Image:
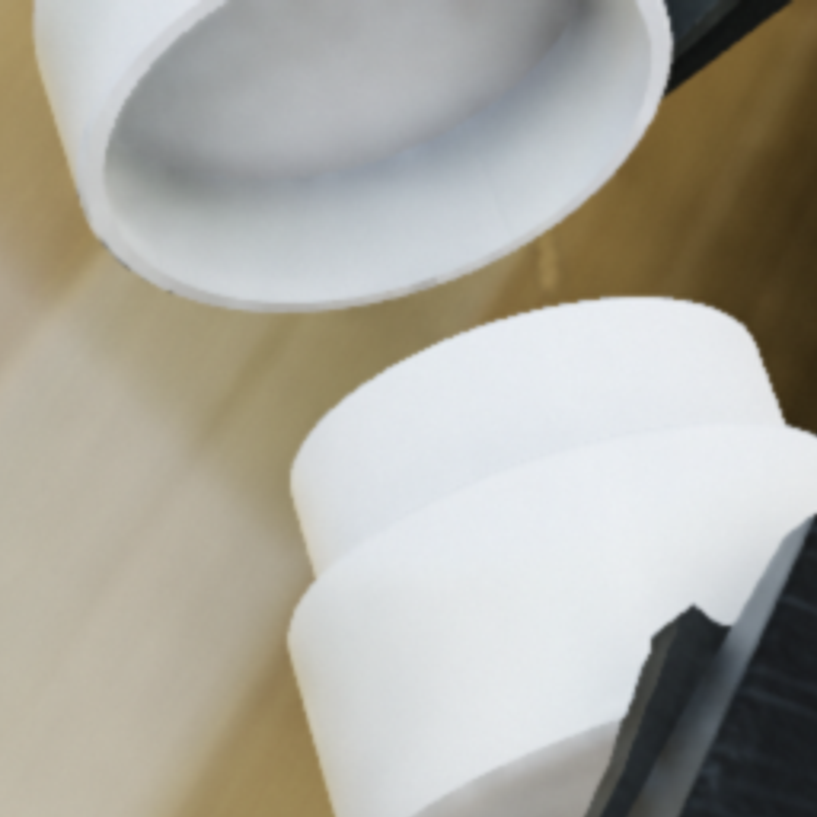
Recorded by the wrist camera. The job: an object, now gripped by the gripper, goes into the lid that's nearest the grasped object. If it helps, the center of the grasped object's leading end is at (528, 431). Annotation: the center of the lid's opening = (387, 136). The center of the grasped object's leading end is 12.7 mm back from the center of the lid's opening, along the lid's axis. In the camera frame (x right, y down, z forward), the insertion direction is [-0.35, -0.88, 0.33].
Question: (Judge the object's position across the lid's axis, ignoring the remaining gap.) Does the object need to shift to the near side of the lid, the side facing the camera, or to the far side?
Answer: near
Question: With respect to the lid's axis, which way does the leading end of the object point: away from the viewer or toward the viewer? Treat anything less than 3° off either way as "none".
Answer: none
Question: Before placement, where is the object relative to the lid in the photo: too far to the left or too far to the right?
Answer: It's too far to the right.
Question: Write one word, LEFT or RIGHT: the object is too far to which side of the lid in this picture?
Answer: RIGHT
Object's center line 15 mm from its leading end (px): (603, 658)
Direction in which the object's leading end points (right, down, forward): [-0.31, -0.90, 0.31]
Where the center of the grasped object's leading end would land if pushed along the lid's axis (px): (462, 258)
